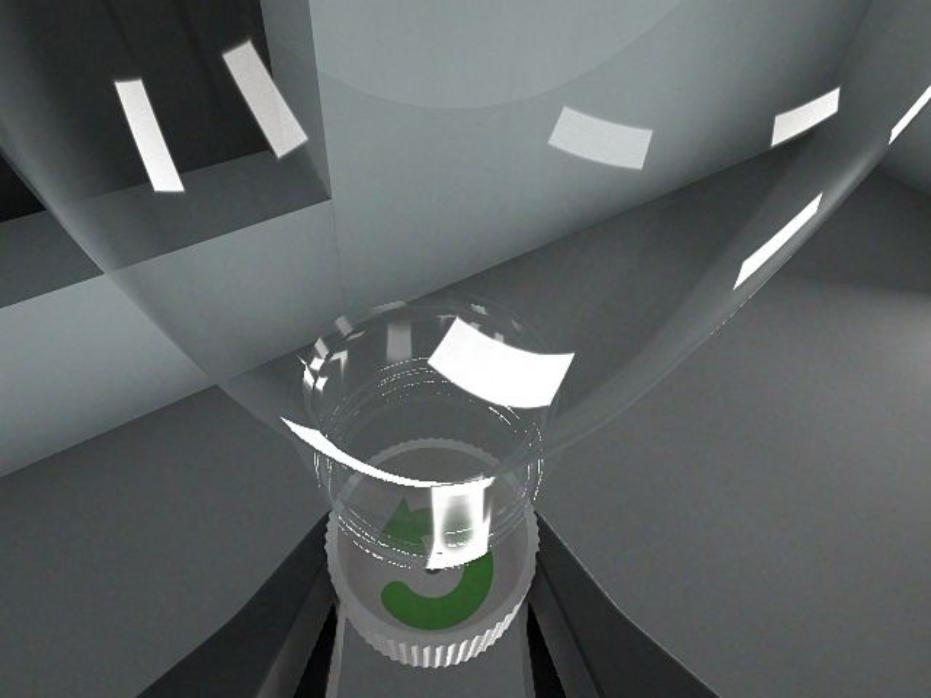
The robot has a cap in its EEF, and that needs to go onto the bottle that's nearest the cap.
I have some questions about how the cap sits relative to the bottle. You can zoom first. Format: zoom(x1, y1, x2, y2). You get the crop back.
zoom(220, 228, 690, 698)
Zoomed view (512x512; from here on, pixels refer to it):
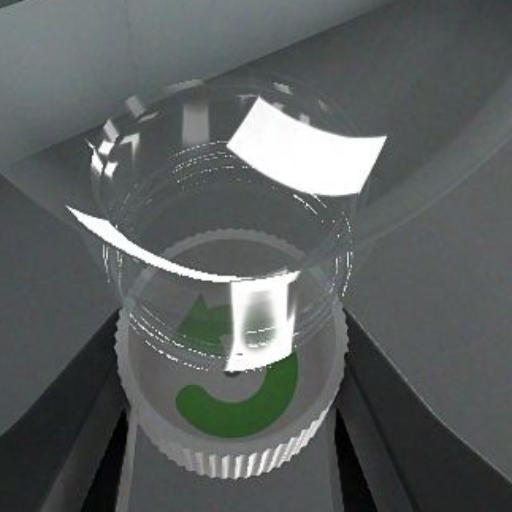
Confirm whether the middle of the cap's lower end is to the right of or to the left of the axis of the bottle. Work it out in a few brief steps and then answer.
Leading end at (232,331), bottle at (229,266)
Gap along the axis ≈ 11.4 mm
Pushed straight on, it lands at (234,289)
Its miss has a component of 6.1 px to the right
Scale that way ≈ 8.04 px/mm
Offset = 6.1 / 8.04 = 0.8 mm
Final answer: right
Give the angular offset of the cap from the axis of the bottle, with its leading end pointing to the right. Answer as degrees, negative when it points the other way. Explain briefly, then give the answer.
Leading end at (232,331)
10 mm back along its center line: (232,356)
If it were straight, that would be at (231,362)
The difference has a component of 0.5 px to the right
At about 6.83 px/mm, that's 0.5 / 6.83 = 0.1 mm
Its tail end leans asin(0.1 / 10) = 1° that way, so its leading end points to the left
Final answer: -1
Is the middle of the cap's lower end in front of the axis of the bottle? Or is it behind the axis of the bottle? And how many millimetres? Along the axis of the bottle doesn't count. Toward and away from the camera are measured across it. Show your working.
Leading end at (232,331), bottle at (229,266)
Gap along the axis ≈ 11.4 mm
Pushed straight on, it lands at (234,289)
Its miss has a component of 22.4 px toward the viewer
Scale that way ≈ 7.11 px/mm
Offset = 22.4 / 7.11 = 3.2 mm
Final answer: 3.2 mm in front
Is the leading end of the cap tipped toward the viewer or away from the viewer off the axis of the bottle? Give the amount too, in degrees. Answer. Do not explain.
6° toward
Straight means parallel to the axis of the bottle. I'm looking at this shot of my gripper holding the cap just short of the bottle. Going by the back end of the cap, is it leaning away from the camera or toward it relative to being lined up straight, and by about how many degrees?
Away from the camera, 6°
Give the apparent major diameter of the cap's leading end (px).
235
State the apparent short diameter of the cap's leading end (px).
229
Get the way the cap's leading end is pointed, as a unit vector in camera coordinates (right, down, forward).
[0.05, -0.60, -0.80]
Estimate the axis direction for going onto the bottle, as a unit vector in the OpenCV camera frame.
[0.06, -0.67, -0.74]
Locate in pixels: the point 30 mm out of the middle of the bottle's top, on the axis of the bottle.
(226,366)
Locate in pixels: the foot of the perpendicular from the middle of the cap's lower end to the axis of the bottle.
(228,309)
